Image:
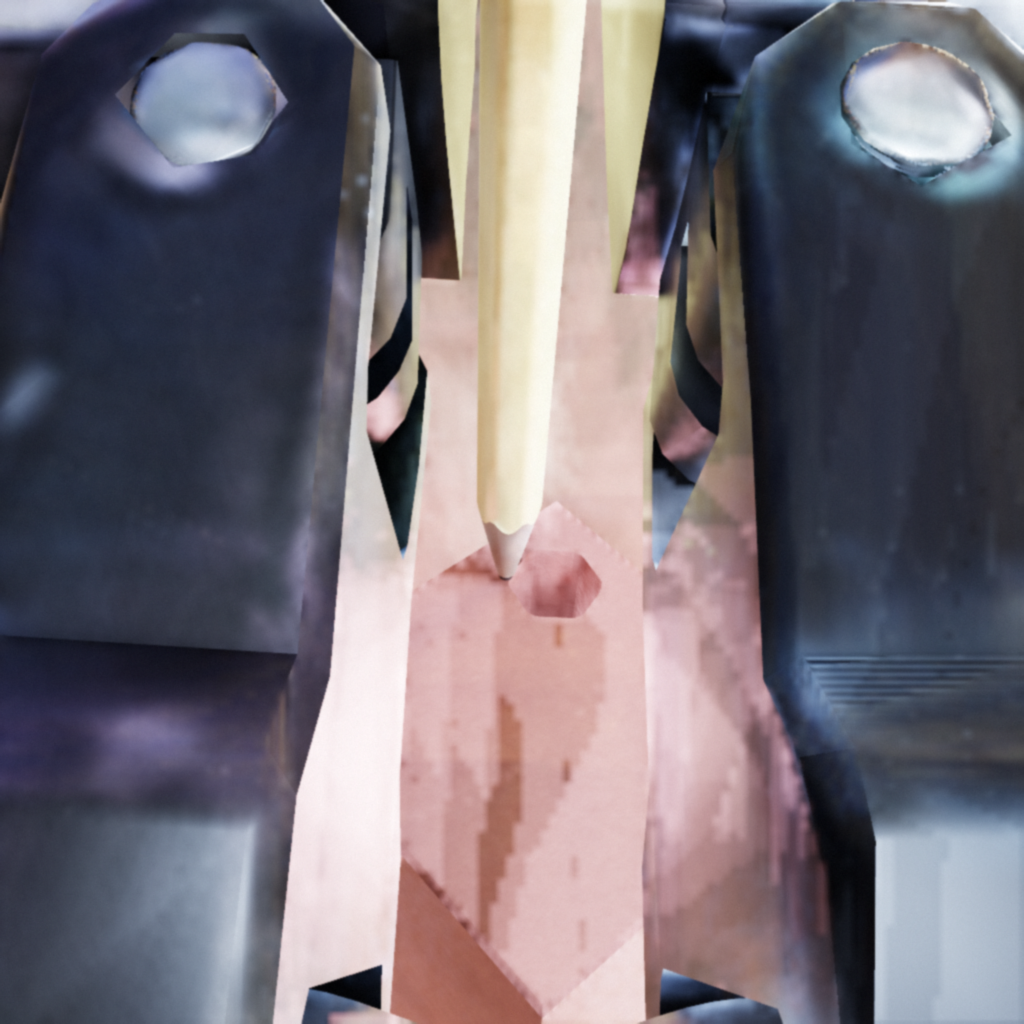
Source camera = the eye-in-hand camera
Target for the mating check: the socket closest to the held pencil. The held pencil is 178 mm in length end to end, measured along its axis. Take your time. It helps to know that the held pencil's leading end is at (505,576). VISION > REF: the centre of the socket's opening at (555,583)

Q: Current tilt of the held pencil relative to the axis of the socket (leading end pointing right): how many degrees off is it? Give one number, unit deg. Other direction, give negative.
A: 0
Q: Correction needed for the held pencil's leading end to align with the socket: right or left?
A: right
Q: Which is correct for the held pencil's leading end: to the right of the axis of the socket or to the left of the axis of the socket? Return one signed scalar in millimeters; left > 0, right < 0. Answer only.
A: 6.3
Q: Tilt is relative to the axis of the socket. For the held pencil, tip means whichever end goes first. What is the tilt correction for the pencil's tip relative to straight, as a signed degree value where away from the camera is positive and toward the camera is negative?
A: -9°
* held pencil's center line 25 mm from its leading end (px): (511,459)
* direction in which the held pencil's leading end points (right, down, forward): [-0.03, 0.56, 0.83]
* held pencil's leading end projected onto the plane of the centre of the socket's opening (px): (505,581)
